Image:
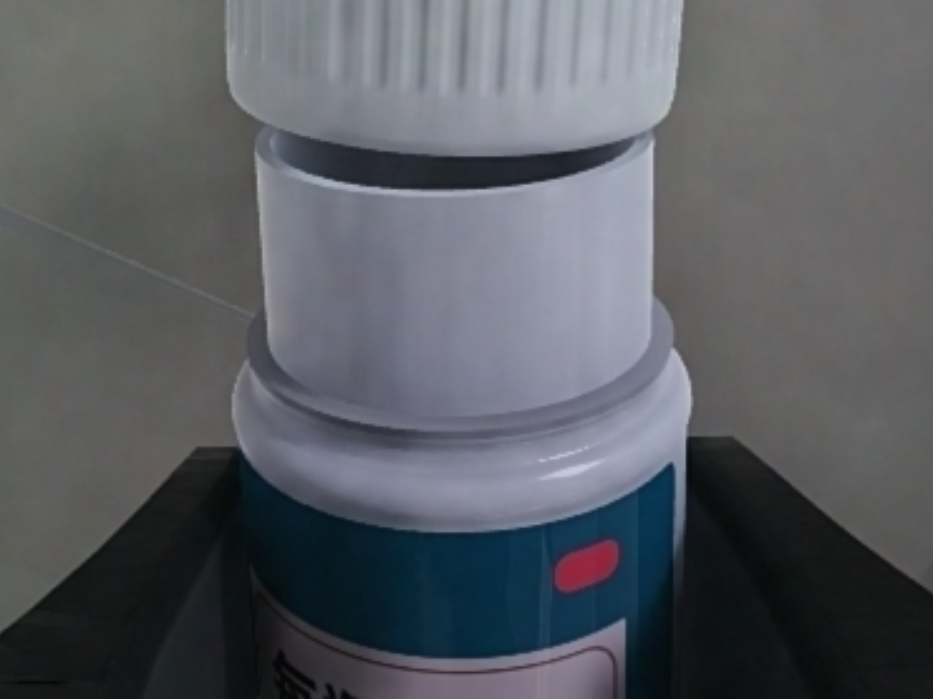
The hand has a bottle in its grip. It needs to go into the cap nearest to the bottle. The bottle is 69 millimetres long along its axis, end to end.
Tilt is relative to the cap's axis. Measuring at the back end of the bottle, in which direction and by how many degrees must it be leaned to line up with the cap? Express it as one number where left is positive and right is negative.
+3.7°
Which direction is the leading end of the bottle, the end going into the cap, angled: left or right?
left
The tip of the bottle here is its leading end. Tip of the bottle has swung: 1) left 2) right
1
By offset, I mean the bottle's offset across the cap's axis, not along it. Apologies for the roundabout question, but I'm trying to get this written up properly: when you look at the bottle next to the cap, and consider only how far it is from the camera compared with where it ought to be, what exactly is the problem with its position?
It's too close to the camera
